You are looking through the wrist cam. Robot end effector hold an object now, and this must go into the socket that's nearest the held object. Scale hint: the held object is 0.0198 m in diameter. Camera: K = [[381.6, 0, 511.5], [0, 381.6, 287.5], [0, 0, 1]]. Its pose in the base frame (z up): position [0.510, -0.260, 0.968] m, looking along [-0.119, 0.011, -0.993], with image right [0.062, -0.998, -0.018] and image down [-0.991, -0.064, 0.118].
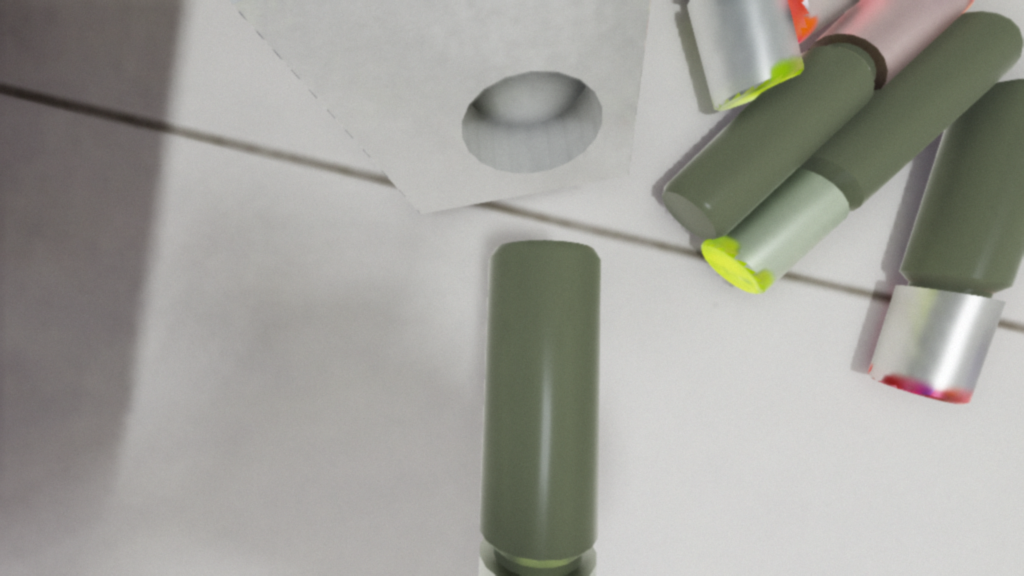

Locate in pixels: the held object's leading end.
x=544, y=250
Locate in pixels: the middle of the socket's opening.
x=531, y=130
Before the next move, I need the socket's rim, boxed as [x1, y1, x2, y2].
[461, 70, 602, 173]
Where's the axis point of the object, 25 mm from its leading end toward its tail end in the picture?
x=541, y=392
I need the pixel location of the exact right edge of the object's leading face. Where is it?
x=599, y=251
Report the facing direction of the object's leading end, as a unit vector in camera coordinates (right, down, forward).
[0.03, -1.00, 0.09]
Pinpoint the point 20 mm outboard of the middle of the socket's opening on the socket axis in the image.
x=545, y=248
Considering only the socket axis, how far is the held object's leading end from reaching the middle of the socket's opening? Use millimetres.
13.9 mm
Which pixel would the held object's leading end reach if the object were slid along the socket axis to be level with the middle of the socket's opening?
x=537, y=184
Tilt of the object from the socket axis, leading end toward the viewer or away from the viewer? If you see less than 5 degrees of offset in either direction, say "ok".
toward
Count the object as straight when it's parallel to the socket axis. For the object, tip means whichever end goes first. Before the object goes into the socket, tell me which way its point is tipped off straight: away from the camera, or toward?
Toward
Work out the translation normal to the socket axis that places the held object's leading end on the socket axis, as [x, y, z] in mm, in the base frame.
[6.1, 1.9, 13.2]
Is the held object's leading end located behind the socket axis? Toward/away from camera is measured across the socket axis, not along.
yes
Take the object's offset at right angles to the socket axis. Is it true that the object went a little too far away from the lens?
Yes
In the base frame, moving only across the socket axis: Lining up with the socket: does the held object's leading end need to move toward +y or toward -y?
+y
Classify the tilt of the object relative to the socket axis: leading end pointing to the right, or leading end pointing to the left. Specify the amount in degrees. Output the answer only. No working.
8 degrees right
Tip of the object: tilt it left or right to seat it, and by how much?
Left by 8°
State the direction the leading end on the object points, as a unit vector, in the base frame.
[0.98, 0.03, -0.21]
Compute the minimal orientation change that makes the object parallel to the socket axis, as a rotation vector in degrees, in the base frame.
[1, 14, 6]
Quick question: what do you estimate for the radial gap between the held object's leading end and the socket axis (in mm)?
14.6
